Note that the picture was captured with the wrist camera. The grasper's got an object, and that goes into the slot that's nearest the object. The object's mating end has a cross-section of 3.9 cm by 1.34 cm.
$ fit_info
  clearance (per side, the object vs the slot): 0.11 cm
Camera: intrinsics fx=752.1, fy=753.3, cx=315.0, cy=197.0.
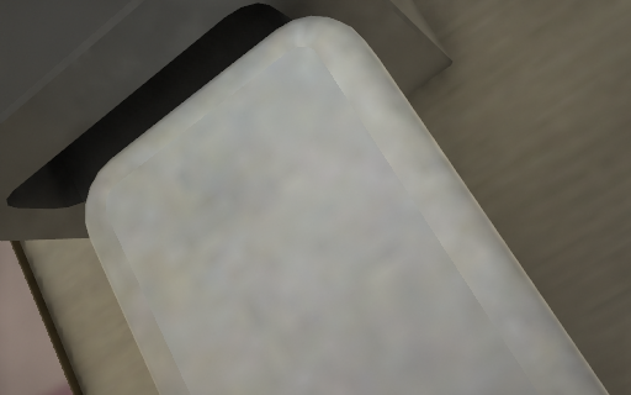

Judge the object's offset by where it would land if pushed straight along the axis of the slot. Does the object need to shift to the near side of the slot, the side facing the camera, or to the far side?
far

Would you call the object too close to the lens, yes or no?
Yes

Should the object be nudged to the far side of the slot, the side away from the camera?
Yes

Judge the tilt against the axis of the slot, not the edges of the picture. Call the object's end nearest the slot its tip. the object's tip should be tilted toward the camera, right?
yes

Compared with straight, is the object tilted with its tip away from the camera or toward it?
It's tilted with its tip away from the camera.

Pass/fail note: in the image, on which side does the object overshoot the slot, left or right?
Right

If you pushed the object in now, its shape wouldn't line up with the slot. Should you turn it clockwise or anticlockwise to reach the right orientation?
Turn it anticlockwise.

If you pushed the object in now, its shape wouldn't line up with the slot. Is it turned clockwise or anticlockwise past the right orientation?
It's turned clockwise past it.
